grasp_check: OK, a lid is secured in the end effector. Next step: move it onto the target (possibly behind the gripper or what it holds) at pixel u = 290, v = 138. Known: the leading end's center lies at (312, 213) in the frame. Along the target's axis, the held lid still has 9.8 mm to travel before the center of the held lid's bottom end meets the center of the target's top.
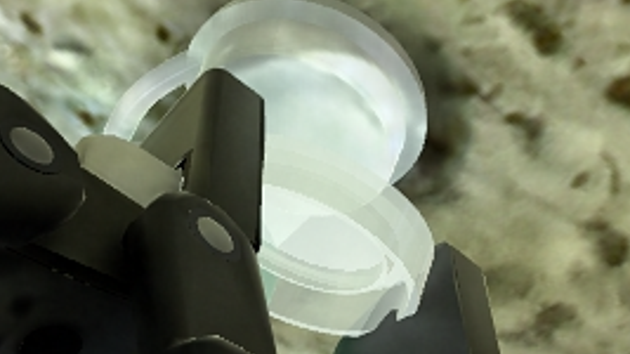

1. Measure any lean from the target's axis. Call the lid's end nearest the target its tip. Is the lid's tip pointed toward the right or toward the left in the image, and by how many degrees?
Toward the right, 4°

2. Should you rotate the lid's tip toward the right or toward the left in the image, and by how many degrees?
Toward the left, 4°

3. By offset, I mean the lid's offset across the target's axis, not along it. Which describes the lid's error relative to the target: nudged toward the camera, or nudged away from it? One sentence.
It's nudged away from the camera.

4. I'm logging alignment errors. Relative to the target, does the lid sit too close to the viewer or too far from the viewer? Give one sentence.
It sits too far from the viewer.

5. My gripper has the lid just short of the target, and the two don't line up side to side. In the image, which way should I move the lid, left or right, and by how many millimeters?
Left, 6 mm

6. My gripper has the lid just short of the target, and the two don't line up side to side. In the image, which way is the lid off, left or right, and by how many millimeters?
Right, 6 mm

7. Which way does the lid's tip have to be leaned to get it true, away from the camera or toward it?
Away

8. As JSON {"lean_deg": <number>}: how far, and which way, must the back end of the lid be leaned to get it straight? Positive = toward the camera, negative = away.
{"lean_deg": 18}
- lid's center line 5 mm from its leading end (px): (296, 247)
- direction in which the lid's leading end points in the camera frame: [0.33, -0.80, 0.49]
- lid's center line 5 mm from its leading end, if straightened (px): (302, 241)
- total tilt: 19°
